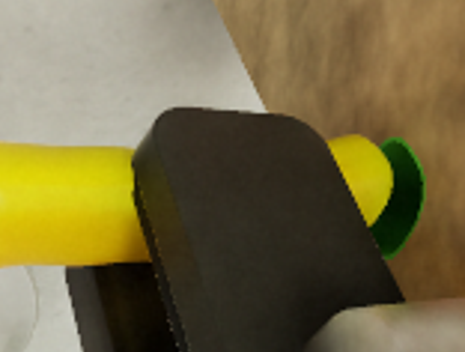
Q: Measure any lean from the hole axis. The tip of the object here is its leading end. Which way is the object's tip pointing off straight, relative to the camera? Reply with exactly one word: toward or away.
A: away
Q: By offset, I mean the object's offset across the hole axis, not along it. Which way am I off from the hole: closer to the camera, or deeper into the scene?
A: Deeper into the scene.
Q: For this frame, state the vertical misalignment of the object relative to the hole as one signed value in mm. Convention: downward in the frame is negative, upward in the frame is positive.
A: +2 mm
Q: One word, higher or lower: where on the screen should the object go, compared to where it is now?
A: lower
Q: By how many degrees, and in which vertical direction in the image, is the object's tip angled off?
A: 3° up
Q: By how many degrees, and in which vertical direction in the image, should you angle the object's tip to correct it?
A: 3° down
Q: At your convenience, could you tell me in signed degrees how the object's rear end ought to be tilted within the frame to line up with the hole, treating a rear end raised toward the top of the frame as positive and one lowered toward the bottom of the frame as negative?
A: +3°
